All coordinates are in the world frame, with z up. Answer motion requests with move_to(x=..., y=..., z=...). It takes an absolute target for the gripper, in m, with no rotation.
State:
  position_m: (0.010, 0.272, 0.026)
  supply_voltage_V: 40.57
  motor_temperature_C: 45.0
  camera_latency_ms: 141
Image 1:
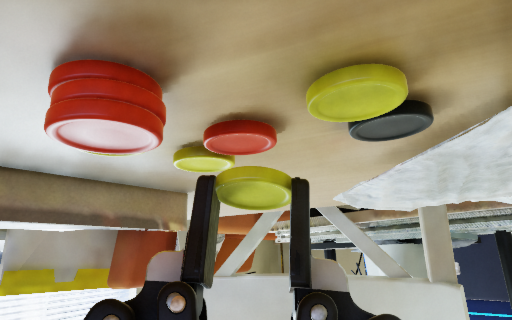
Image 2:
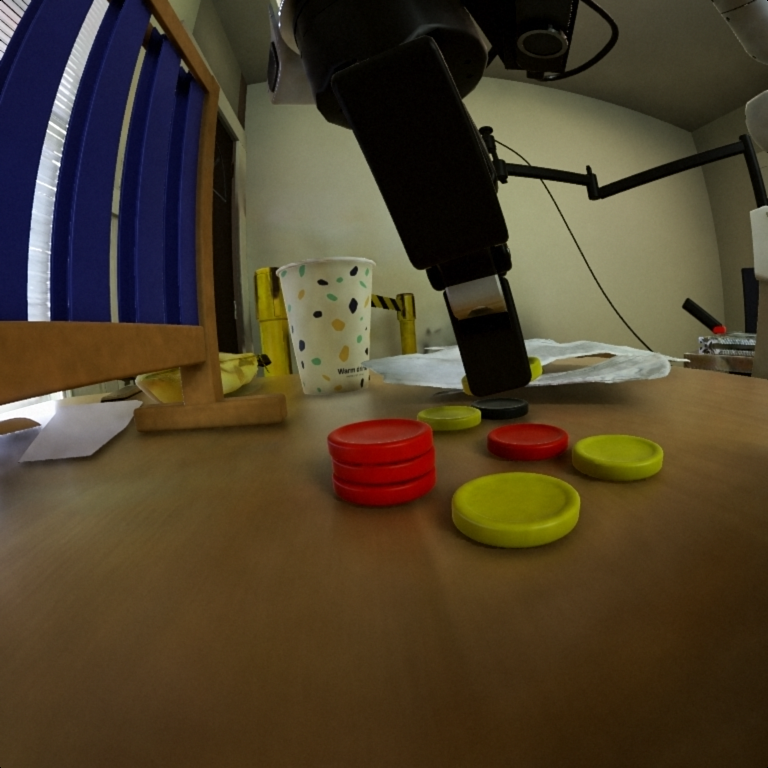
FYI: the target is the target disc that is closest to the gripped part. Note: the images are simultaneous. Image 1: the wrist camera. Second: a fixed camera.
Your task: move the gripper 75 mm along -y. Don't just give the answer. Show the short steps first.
Now at (0.010, 0.272, 0.026)
Move by (0.000, -0.075, 0.000)
x: 0.010 + 0.000 = 0.010
y: 0.272 - 0.075 = 0.197
z: 0.026 + 0.000 = 0.026
=> move_to(x=0.010, y=0.197, z=0.026)
